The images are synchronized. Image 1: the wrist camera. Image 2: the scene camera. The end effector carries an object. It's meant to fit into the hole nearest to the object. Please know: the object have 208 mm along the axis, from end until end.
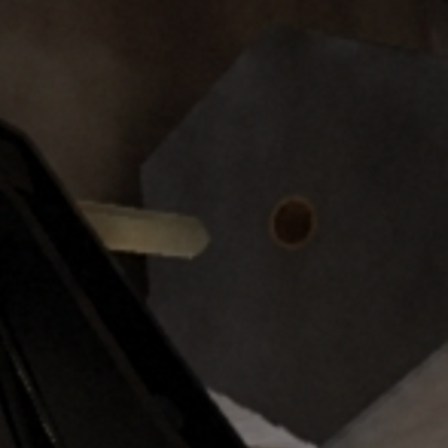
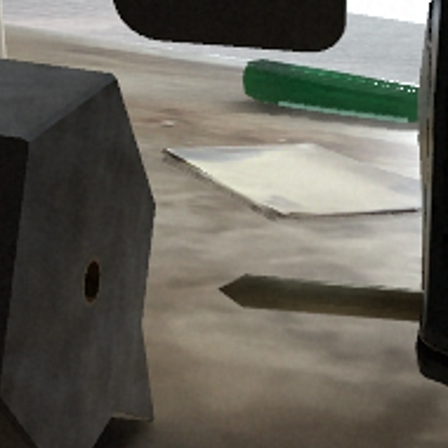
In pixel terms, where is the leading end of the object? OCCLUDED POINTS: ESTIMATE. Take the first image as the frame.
(209, 239)
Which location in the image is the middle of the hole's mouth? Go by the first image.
(292, 222)
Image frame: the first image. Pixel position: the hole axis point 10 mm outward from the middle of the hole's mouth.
(232, 204)
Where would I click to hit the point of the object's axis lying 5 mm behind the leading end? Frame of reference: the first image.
(176, 235)
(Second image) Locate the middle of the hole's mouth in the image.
(92, 281)
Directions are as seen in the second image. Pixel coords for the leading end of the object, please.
(217, 288)
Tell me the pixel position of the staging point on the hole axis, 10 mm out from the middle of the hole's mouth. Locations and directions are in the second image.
(185, 291)
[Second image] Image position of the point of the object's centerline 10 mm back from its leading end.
(305, 296)
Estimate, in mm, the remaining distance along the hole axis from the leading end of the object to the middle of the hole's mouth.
12.6 mm
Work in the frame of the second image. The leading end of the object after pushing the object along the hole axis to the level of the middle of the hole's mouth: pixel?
(105, 276)
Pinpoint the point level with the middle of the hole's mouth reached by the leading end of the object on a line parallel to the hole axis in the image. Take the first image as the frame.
(286, 259)
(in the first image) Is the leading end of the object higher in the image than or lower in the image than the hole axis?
Lower
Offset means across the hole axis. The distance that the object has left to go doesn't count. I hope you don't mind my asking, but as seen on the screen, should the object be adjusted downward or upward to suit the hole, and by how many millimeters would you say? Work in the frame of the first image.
Upward, 3.9 mm
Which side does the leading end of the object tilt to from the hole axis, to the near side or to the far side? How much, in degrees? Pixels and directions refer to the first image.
1° to the far side
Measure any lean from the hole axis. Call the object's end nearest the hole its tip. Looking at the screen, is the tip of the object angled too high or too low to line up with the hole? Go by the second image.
Too low
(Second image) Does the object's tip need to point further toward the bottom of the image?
No
